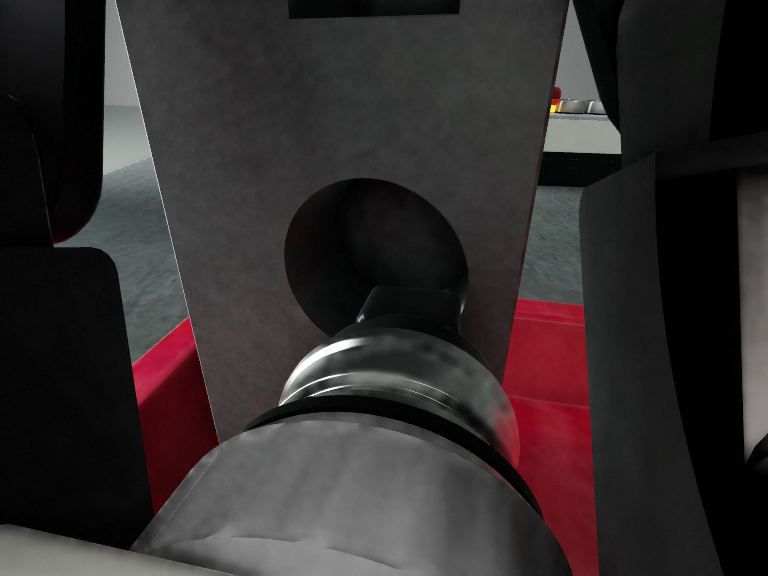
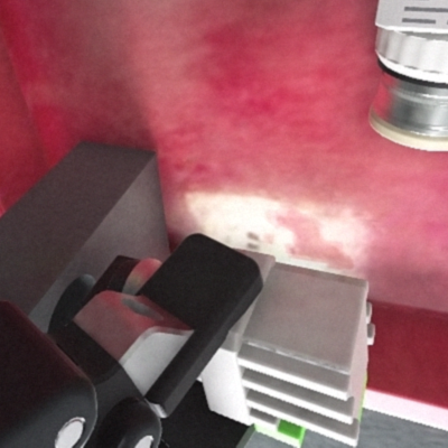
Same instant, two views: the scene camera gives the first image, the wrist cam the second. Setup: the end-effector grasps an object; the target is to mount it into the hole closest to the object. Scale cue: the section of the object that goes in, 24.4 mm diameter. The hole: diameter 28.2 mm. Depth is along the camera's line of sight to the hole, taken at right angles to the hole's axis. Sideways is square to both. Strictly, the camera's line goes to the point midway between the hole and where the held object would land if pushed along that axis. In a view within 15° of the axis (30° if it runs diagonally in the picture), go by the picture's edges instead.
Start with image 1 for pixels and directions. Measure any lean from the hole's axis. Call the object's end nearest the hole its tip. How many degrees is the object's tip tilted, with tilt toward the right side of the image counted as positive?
-4°
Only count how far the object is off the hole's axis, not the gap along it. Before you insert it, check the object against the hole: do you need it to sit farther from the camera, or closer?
Closer
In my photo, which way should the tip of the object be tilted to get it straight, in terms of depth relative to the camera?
Toward the camera
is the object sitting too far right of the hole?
yes
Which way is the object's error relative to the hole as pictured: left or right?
Right
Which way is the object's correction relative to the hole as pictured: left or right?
Left
